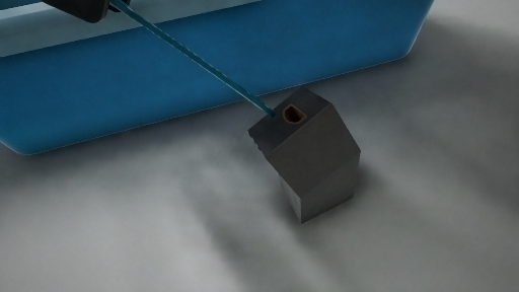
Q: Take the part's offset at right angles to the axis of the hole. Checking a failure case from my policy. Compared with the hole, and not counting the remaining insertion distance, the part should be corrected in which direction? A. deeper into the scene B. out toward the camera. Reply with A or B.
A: B

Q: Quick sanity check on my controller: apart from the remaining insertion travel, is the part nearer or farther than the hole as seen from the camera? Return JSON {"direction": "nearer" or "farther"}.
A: {"direction": "farther"}

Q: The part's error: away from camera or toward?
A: Away from the camera.

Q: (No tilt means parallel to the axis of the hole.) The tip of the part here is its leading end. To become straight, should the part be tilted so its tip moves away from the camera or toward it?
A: It should be tilted so its tip moves away from the camera.

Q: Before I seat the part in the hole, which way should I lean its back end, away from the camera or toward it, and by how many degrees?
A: Toward the camera, by 8 degrees.

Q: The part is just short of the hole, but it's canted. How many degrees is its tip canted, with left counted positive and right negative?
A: -19°

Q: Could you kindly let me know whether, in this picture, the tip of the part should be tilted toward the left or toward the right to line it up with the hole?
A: The tip should be tilted toward the left.

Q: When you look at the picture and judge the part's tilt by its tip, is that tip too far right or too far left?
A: The tip is too far right.

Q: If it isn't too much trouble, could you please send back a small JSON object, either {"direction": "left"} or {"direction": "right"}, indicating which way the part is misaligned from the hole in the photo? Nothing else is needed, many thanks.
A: {"direction": "left"}
